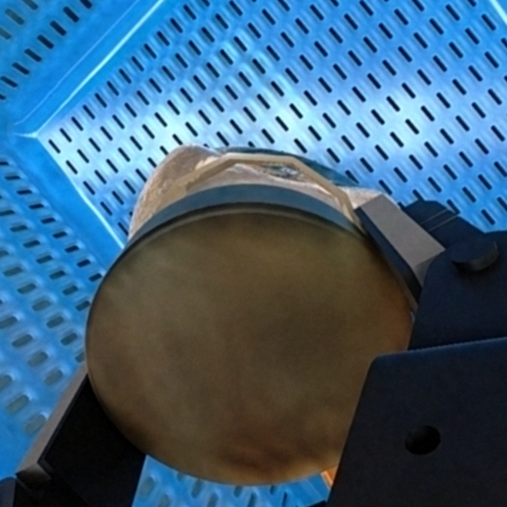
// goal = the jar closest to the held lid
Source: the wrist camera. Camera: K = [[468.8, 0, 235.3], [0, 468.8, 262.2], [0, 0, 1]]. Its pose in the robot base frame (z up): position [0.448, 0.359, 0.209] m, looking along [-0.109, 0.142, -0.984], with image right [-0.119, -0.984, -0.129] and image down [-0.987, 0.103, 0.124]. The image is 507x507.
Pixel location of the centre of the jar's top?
(251, 272)
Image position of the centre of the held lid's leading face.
(248, 322)
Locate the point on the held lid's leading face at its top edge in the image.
(248, 181)
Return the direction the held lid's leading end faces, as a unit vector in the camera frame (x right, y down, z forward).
[0.03, -0.38, 0.93]
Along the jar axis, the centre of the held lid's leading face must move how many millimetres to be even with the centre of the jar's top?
Hard to tell when looking along the axis: about 4 to 16 mm. A side view would settle it.
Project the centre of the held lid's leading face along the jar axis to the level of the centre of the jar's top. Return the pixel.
(252, 313)
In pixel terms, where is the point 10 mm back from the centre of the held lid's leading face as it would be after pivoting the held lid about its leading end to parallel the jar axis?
(243, 334)
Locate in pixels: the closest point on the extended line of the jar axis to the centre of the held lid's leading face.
(247, 278)
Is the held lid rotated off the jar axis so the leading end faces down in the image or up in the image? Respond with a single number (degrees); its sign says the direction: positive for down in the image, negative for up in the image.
-15
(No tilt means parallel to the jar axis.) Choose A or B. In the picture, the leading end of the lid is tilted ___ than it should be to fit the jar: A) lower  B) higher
B
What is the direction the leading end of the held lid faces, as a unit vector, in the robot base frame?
[0.27, 0.06, -0.96]
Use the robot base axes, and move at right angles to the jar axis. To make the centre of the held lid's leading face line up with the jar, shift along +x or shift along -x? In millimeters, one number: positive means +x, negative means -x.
10.3
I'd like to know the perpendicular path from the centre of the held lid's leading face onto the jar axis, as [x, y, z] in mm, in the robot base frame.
[10.3, -0.9, 0.0]
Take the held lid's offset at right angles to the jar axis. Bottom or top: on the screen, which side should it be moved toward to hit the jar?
top
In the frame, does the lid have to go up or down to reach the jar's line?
It has to go up in the frame.
